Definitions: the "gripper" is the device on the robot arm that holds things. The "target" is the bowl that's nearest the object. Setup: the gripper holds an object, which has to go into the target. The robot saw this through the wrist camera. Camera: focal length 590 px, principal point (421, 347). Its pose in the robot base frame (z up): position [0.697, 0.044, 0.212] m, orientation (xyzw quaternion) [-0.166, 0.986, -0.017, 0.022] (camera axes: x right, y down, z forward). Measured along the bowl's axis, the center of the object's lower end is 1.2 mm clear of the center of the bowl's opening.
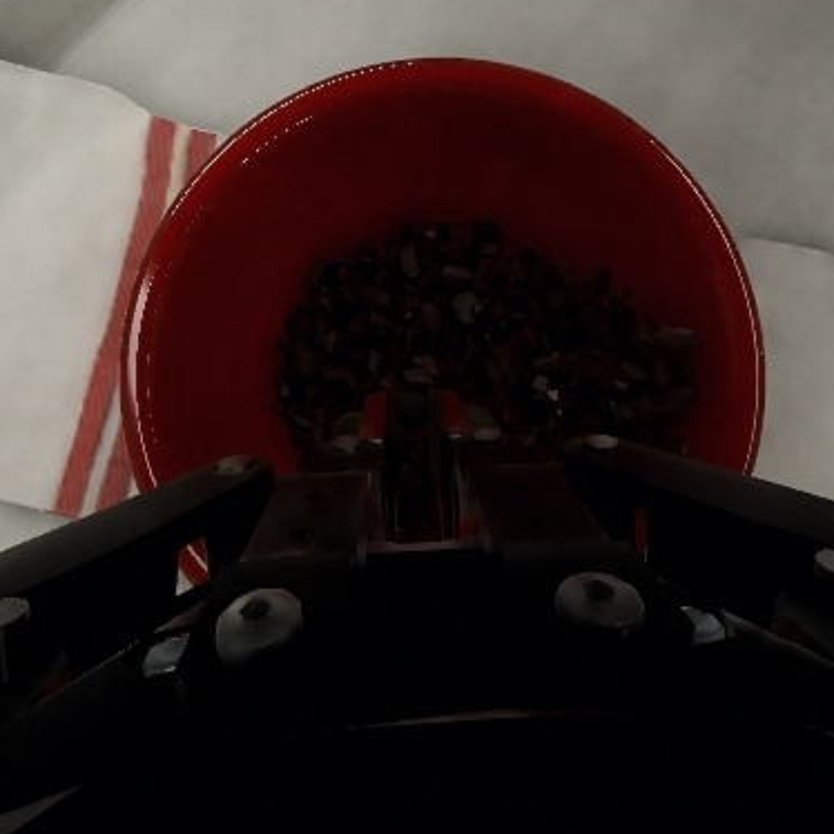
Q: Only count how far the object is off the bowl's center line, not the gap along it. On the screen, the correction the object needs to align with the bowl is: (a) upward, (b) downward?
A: (a) upward
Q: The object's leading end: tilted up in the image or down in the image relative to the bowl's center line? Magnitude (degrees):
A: Hard to tell from this view: probably between 15 degrees up and 17 degrees down. I'd look again from closer, or from another side.
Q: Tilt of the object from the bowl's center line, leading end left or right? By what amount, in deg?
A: Hard to tell from this view: probably between 22 degrees left and 10 degrees right. A closer look or another angle would help.
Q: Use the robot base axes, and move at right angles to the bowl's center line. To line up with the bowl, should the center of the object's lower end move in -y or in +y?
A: -y
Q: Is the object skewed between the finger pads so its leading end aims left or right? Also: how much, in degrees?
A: Unclear from this view: probably between 3 degrees left and 29 degrees right. A closer look or another angle would help.
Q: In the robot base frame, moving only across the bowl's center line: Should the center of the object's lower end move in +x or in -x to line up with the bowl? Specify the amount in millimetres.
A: -x, 4.3 mm
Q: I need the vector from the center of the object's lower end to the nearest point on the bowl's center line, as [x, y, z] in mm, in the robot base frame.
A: [-4.3, -8.6, 0.0]
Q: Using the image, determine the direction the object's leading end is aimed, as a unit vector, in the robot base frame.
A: [0.00, 0.17, -0.99]
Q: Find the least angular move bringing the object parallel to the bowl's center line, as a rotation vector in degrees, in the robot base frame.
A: [-10, 0, 0]
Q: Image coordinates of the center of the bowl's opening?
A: (439, 382)
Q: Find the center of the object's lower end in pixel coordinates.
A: (411, 409)
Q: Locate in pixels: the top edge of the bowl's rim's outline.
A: (438, 86)
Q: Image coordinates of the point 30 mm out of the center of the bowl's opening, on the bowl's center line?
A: (438, 384)
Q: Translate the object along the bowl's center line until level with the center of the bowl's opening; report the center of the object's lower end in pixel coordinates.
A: (411, 408)
